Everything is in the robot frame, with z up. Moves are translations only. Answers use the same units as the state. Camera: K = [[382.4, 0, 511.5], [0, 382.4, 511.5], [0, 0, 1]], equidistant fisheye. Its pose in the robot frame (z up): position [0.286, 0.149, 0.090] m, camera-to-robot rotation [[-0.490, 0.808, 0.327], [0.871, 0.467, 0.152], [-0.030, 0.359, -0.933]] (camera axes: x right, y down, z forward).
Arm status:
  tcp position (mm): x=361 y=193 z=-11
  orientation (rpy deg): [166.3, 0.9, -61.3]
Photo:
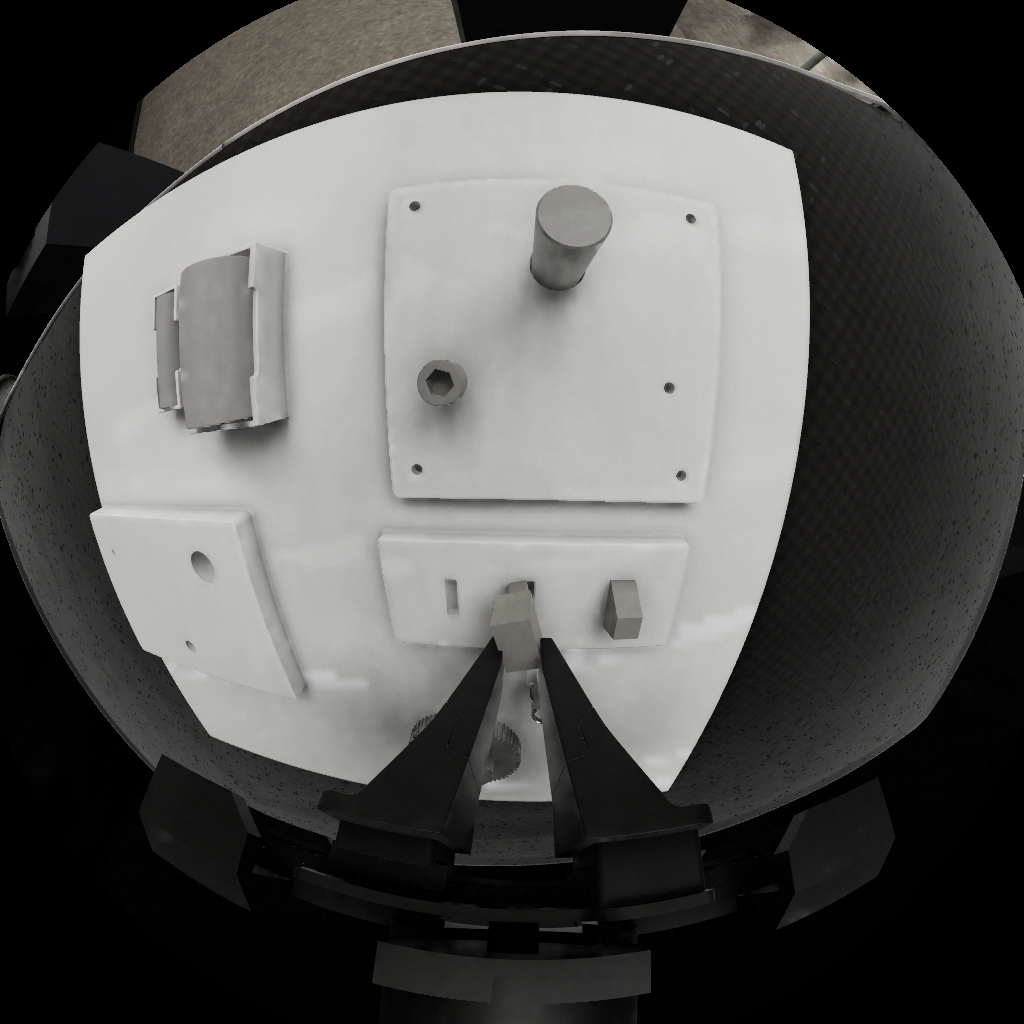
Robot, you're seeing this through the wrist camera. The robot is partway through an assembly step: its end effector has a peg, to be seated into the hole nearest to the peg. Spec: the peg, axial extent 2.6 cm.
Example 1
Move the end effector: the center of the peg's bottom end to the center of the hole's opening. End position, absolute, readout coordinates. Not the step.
x=364 y=195 z=-15
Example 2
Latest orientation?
[166.3, 0.9, -61.3]
